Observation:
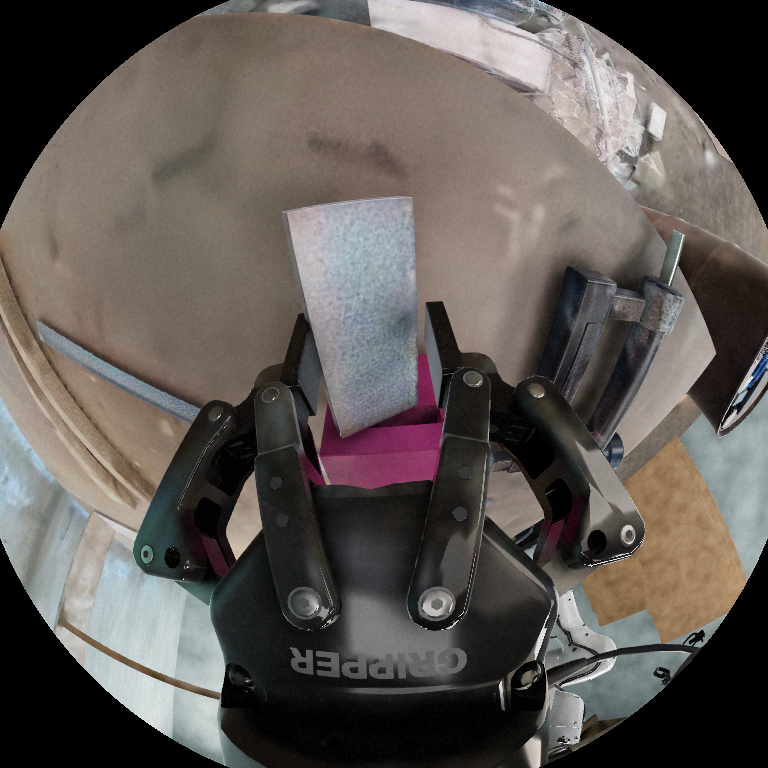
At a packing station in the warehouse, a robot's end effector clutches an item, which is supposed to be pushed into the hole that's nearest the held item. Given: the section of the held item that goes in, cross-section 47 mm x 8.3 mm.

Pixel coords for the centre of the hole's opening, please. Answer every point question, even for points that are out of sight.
(393, 417)

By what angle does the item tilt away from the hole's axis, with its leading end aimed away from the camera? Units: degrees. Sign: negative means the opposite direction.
0

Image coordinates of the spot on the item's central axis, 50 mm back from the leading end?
(368, 337)

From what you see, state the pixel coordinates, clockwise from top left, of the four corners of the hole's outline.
(346, 411), (438, 404), (442, 422), (344, 429)

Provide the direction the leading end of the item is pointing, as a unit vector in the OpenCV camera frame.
[0.07, 0.76, 0.65]

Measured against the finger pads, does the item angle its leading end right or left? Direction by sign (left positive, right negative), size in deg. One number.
0

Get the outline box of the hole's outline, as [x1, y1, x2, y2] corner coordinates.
[344, 404, 442, 429]

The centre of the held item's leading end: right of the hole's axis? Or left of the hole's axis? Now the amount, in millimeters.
left, 8.0 mm

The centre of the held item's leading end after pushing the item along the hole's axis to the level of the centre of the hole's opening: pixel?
(378, 418)

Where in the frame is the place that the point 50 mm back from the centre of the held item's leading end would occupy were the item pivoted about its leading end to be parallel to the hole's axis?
(368, 337)

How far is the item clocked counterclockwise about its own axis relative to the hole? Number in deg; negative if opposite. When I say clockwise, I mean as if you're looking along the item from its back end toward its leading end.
27

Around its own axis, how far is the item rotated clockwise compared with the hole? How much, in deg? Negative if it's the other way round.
-27

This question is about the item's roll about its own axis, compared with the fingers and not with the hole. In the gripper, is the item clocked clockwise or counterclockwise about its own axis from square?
counterclockwise

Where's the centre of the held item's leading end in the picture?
(378, 417)

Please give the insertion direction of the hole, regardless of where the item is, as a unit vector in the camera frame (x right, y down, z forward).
[0.07, 0.76, 0.64]

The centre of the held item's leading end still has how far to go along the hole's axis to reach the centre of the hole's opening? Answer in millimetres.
1.0 mm

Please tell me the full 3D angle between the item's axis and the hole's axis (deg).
0°
